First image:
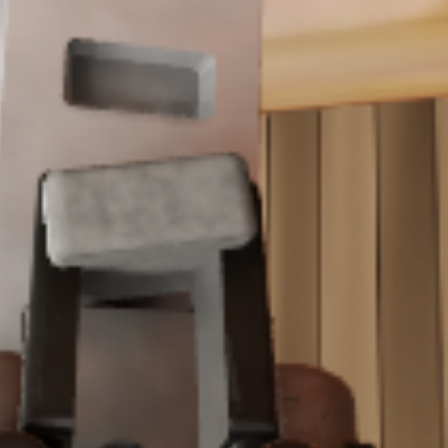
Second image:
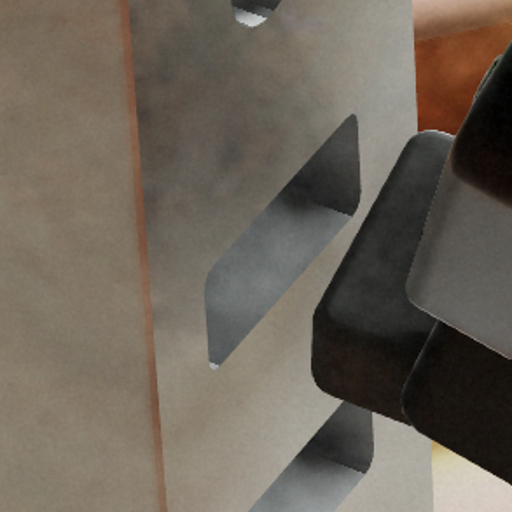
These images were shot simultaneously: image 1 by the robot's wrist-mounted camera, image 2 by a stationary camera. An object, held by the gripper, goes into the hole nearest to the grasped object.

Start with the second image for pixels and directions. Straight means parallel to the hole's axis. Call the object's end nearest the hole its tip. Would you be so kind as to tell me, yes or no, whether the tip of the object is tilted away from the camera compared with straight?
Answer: No
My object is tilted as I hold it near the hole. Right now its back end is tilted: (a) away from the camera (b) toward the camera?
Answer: a
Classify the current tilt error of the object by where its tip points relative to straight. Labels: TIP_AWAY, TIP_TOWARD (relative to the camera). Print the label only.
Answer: TIP_TOWARD
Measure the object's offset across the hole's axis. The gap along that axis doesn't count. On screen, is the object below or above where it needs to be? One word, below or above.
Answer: above
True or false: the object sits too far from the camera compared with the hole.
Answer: True
